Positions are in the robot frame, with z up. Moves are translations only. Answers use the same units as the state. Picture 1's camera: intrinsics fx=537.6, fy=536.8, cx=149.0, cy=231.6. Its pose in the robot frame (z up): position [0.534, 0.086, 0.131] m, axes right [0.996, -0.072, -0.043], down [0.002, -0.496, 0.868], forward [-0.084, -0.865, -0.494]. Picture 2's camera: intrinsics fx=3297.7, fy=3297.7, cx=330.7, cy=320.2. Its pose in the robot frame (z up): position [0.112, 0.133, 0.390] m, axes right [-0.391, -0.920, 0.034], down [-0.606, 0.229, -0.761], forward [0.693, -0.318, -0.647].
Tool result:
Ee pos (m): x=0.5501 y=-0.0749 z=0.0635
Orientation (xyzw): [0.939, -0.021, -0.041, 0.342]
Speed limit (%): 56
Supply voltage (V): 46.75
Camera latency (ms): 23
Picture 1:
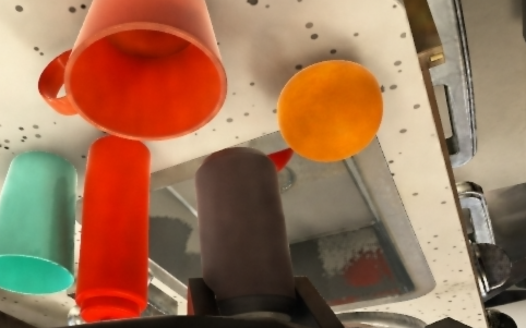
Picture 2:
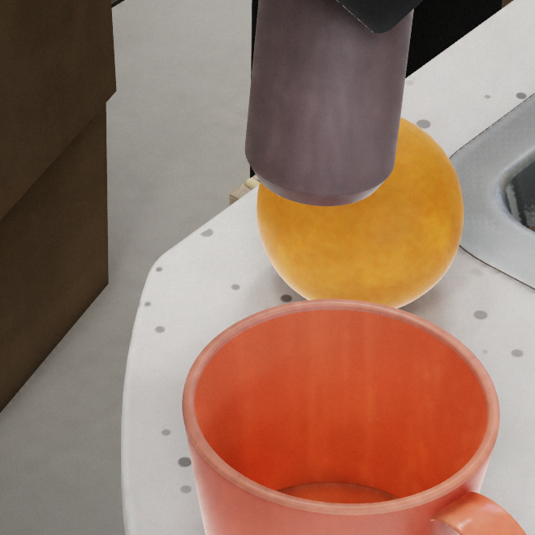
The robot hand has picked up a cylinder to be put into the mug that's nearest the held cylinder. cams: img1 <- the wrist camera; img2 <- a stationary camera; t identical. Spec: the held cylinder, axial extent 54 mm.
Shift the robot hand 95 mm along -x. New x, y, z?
x=0.4551 y=-0.0749 z=0.0635
